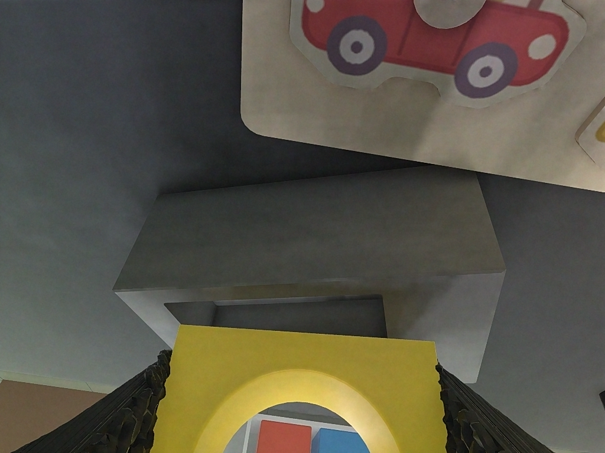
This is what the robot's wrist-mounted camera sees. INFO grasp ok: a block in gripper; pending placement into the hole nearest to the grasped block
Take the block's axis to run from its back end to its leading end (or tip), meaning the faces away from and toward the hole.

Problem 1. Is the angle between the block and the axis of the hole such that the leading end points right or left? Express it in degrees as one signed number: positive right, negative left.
-2

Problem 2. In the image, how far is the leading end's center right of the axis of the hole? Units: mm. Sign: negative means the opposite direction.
+7

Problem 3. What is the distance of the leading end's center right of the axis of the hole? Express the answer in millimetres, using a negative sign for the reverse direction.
+7

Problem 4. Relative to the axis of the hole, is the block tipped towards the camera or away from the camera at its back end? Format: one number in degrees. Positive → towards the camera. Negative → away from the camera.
-5

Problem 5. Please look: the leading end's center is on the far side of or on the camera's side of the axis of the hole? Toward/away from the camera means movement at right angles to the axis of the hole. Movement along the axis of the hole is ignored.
Camera's side

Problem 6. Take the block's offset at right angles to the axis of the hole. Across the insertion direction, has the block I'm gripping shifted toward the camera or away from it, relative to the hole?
It has shifted toward the camera.

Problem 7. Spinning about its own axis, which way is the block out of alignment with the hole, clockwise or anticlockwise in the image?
It's out clockwise.
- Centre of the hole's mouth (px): [279, 326]
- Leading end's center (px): [304, 352]
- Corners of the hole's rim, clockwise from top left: [162, 303], [382, 293], [388, 348], [204, 350]
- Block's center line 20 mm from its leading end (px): [299, 441]
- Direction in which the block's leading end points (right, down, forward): [0.06, -0.80, 0.60]
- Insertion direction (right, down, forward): [0.09, -0.74, 0.67]
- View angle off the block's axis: 71°
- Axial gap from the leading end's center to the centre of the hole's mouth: 10 mm
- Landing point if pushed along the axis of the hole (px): [307, 319]
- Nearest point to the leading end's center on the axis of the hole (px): [275, 359]
